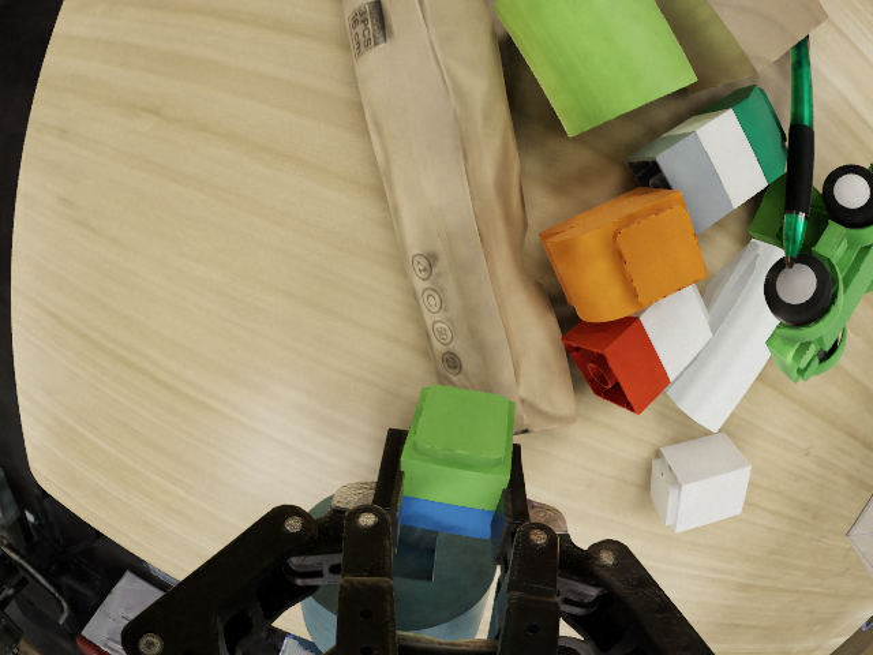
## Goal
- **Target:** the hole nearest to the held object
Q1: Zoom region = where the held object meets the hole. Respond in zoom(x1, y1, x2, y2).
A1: zoom(280, 290, 600, 610)
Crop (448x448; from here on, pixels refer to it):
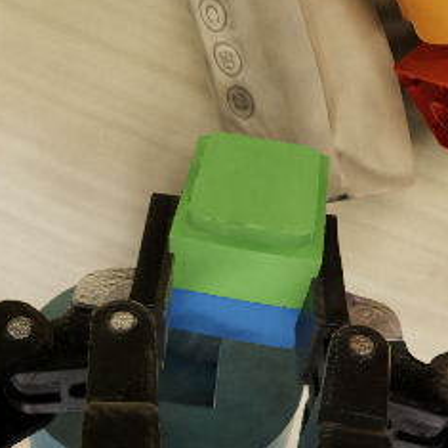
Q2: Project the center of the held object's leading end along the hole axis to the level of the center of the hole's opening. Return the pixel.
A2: (231, 347)
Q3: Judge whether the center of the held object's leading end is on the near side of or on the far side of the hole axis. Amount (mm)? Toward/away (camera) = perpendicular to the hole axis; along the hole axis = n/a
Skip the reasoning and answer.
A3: 7 mm to the far side
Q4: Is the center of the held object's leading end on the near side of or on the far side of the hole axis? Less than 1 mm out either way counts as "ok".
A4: far side
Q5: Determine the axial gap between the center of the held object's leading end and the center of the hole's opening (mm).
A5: 23
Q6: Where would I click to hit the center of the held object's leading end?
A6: (240, 288)
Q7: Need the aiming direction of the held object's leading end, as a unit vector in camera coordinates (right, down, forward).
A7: [-0.06, 0.82, 0.58]
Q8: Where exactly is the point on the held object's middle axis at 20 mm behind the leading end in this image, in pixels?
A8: (247, 243)
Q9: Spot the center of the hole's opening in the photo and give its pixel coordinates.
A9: (161, 356)
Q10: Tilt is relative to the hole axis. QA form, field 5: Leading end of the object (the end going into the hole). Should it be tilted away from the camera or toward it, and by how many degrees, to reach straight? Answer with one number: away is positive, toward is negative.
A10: -16°
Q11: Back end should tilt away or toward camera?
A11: away
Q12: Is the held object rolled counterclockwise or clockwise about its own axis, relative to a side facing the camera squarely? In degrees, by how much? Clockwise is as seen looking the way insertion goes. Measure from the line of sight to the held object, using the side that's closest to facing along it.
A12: 1° clockwise
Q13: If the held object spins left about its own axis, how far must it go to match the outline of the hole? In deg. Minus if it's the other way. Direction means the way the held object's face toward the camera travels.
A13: -5
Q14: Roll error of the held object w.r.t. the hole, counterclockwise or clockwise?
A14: clockwise
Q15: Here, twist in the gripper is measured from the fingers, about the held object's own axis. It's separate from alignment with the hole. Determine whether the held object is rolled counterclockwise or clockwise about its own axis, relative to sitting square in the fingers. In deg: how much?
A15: 5° clockwise
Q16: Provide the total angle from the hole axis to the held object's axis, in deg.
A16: 16
